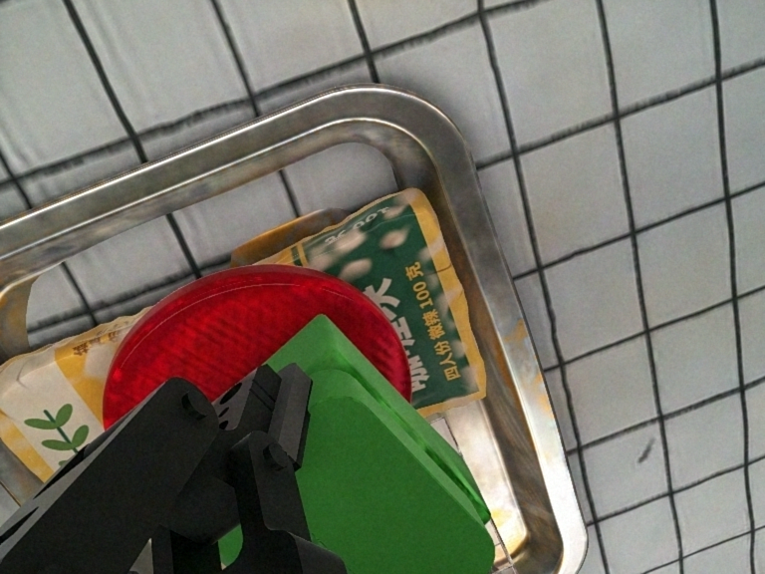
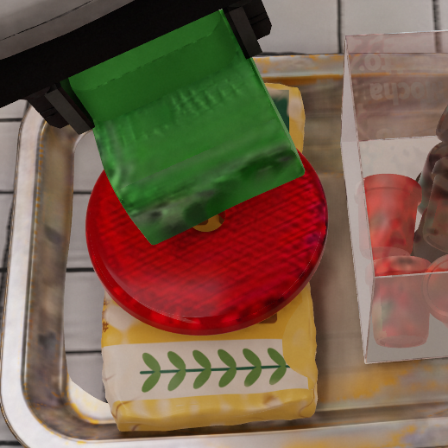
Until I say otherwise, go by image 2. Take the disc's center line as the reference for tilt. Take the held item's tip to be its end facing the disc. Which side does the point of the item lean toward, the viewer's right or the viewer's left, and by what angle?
The viewer's right, 14°
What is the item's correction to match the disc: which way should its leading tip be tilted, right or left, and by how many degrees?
Left, 14 degrees
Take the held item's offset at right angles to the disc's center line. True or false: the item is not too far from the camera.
False
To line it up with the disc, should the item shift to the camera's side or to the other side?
the camera's side
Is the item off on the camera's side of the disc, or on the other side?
the other side
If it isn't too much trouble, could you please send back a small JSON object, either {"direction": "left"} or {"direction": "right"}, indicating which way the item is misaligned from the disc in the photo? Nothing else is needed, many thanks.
{"direction": "right"}
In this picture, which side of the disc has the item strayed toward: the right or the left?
It has strayed toward the right.
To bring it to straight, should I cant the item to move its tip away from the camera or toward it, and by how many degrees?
Tip away from the camera, 5°
